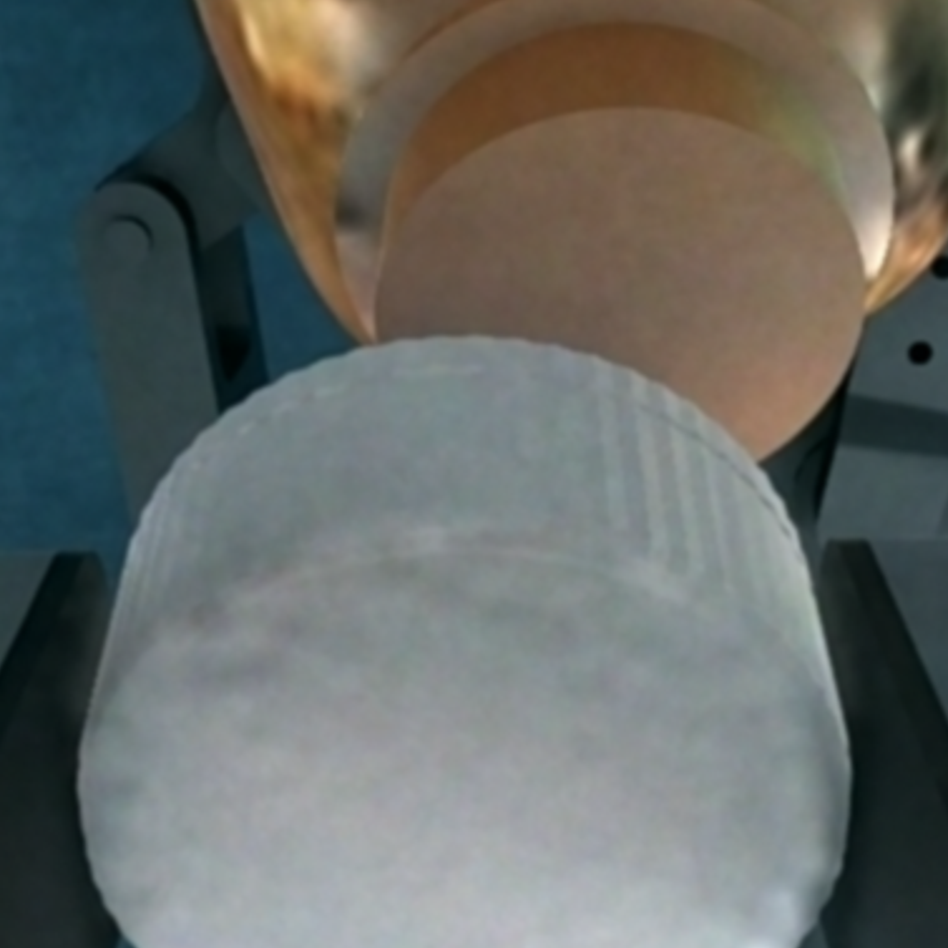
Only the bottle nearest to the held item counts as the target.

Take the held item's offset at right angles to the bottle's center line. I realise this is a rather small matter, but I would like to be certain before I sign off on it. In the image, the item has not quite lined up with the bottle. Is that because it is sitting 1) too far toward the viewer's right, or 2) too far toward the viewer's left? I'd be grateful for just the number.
2
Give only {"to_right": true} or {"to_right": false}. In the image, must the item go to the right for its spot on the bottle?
{"to_right": true}
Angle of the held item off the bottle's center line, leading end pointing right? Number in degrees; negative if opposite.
-1
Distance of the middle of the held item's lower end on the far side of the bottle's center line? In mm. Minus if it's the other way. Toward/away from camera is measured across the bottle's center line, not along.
2.2
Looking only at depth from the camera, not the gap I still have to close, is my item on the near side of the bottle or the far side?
It's on the far side.
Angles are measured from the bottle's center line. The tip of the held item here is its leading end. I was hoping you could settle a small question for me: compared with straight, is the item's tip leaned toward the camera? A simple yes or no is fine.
No
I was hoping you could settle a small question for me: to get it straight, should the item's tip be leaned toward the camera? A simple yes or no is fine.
Yes
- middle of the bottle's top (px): (616, 322)
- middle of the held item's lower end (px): (465, 631)
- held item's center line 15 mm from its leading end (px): (464, 816)
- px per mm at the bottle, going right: 15.4
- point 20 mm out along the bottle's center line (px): (634, 533)
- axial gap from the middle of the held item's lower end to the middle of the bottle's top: 25.1 mm
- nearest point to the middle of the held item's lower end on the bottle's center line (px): (639, 597)
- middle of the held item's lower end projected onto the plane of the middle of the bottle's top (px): (467, 355)
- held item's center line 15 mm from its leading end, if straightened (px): (463, 844)
